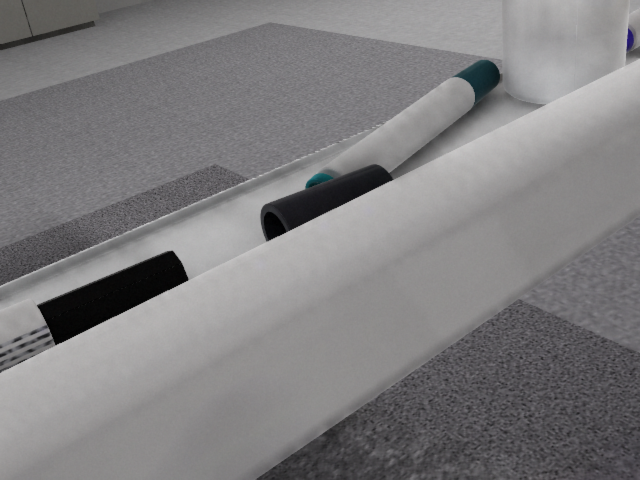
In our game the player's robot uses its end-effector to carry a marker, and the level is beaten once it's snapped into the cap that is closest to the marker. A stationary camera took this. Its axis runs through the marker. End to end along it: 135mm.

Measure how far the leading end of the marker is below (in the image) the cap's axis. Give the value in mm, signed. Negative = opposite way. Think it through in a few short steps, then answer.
Leading end at [178, 271], cap at [278, 234]
Gap along the axis ≈ 32.8 mm
Pushed straight in, it lands at [277, 230]
Its miss has a component of 4.7 px toward the top of the picture
Scale that way ≈ 3.32 px/mm
Offset = 4.7 / 3.32 = 1.4 mm
So: -1.4
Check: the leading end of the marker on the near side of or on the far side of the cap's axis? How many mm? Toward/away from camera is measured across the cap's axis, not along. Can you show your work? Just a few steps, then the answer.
Leading end at [178, 271], cap at [278, 234]
Gap along the axis ≈ 32.8 mm
Pushed straight in, it lands at [277, 230]
Its miss has a component of 1.3 px to the near side
Scale that way ≈ 1.31 px/mm
Offset = 1.3 / 1.31 = 1.0 mm
So: 1.0 mm to the near side
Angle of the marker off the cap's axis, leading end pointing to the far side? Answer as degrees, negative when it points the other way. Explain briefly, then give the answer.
Leading end at [178, 271]
30 mm back along its center line: [76, 316]
If it were straight, that would be at [75, 315]
The difference has a component of 0.4 px to the near side
At about 0.5 px/mm, that's 0.4 / 0.5 = 0.8 mm
Its rear end leans asin(0.8 / 30) = 2° that way, so its leading end points to the far side
So: 2
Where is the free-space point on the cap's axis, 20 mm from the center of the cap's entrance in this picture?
[219, 259]
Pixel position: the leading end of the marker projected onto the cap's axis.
[179, 276]
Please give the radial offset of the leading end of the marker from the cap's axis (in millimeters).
1.7
